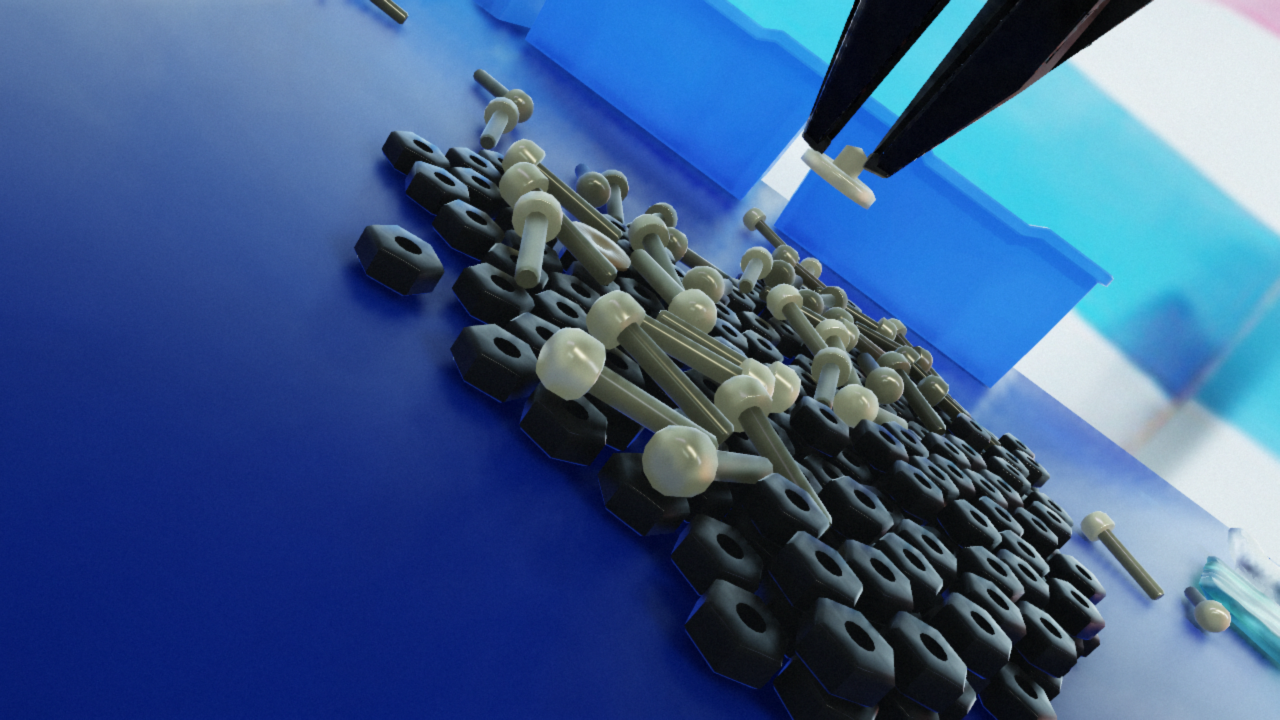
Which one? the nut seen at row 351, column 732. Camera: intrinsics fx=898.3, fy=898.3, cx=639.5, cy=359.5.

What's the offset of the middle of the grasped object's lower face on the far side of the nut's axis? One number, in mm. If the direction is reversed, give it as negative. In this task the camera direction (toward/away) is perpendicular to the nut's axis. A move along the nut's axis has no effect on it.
+4

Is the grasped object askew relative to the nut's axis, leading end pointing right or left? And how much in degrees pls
0°

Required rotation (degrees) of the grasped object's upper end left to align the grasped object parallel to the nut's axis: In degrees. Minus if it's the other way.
0
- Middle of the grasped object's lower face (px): (834, 183)
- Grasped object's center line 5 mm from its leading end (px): (858, 153)
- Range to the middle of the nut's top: 12.8 cm
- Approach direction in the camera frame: [-0.56, 0.76, 0.33]
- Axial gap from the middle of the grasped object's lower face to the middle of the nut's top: 26 mm
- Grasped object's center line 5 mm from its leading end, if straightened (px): (857, 153)
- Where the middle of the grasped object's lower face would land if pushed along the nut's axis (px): (719, 331)
